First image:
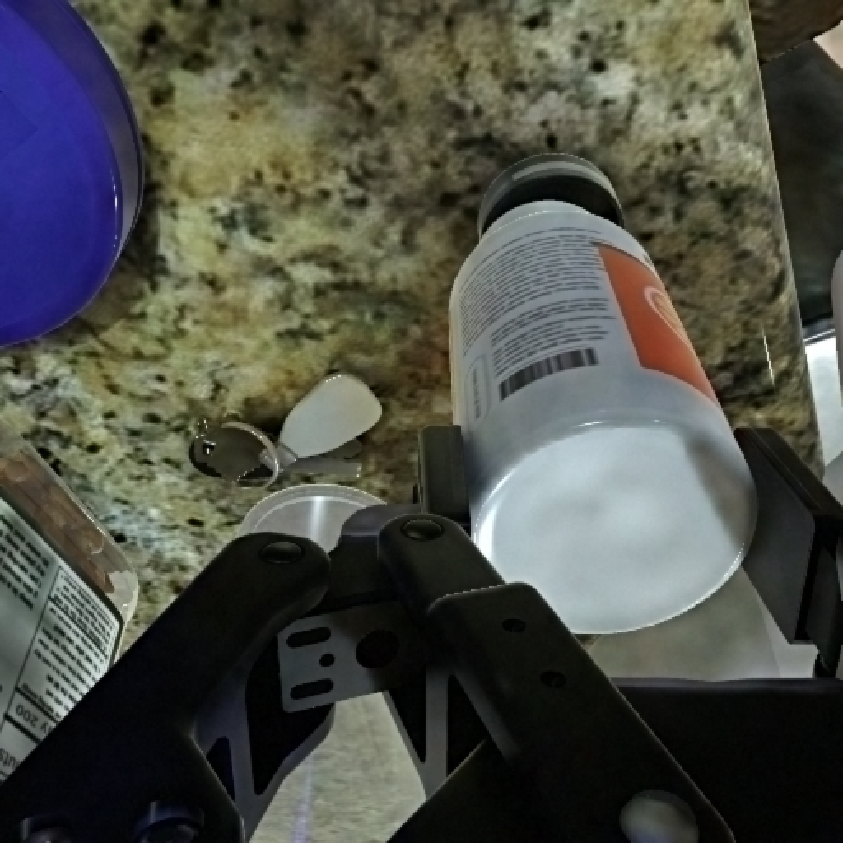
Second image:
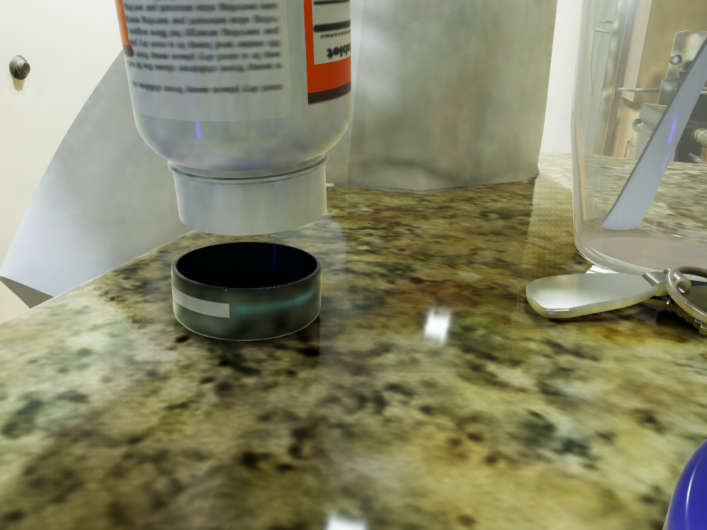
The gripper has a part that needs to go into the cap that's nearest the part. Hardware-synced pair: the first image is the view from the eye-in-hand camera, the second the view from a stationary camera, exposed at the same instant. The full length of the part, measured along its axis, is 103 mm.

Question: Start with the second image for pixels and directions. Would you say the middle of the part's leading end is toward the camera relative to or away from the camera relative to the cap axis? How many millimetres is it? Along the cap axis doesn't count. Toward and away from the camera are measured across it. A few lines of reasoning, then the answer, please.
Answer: The second image: leading end at (254, 208), cap at (248, 262)
The first image: leading end at (543, 267), cap at (552, 241)
Let g be the gap along the axis, d the offset away from the second image's camera, and s the offset to the right in the second image
s ≈ 1.7 mm
In the second image it looks 13.8 mm out along the axis: 0.94 g + 0.33 d = 13.8
In the first image it looks 5.9 mm out along the axis: 0.53 g + 0.72 d + 0.45 s = 5.9
Solving: g = 16.4 mm, d = -5.0 mm
Answer: Toward, 5.0 mm
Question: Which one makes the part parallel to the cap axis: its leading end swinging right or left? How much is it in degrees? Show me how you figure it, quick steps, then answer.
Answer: Leading end at (254, 208)
30 mm back along its center line: (243, 86)
If it were straight, that would be at (253, 85)
The difference has a component of 9.9 px left
At about 4.32 px/mm, that's 9.9 / 4.32 = 2.3 mm
Its back end leans asin(2.3 / 30) = 4° that way, so its leading end points right
Answer: Left, 4 deg
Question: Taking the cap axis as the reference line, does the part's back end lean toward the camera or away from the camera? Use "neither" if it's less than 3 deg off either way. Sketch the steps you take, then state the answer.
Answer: If it were straight, the part would be seen about 76° from end-on
It's seen about 71° from end-on
Its back end leans 76 - 71 = 5° toward the camera, so its leading end points away from the camera
Answer: Toward
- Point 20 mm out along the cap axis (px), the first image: (562, 281)
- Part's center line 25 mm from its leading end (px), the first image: (554, 313)
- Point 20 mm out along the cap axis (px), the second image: (247, 189)
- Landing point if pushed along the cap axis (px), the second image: (254, 268)
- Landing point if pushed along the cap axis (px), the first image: (536, 235)
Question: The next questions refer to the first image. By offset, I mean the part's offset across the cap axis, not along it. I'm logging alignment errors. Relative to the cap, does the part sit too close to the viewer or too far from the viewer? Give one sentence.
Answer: It sits too close to the viewer.
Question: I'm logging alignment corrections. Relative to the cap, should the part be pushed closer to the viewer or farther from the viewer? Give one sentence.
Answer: It should be pushed farther from the viewer.
